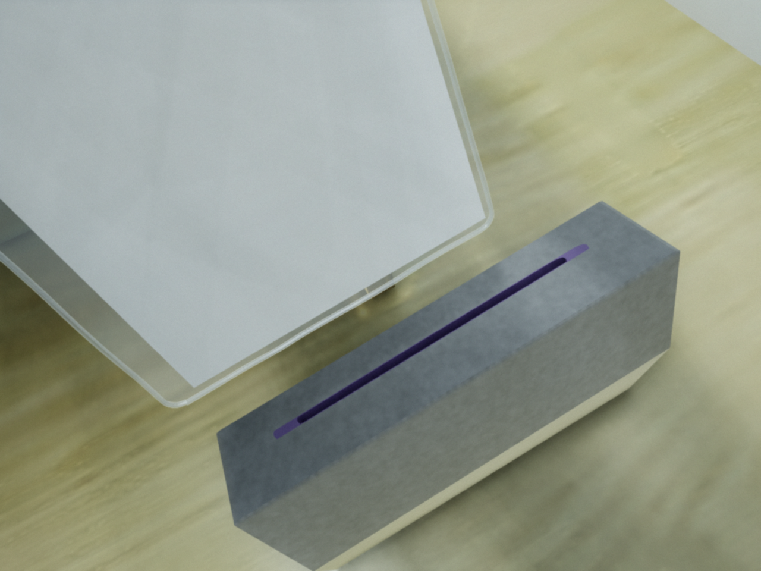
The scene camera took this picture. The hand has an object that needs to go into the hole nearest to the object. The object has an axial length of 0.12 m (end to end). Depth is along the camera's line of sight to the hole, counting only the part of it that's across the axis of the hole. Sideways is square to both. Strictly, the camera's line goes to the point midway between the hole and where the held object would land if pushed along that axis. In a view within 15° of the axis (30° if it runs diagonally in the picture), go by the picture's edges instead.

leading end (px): [340, 316]
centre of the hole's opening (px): [433, 338]
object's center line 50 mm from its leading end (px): [191, 81]
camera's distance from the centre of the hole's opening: 12.4 cm
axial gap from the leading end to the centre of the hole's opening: 25.8 mm
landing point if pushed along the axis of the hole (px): [382, 381]
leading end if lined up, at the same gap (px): [400, 267]
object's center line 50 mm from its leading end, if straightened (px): [193, 91]
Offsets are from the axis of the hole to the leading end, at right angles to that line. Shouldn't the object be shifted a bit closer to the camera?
No
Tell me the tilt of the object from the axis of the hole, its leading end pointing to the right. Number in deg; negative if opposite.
0
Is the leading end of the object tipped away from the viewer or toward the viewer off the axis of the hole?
toward
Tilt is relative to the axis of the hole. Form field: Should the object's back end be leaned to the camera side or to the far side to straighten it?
The back end should be leaned 6° to the camera side.
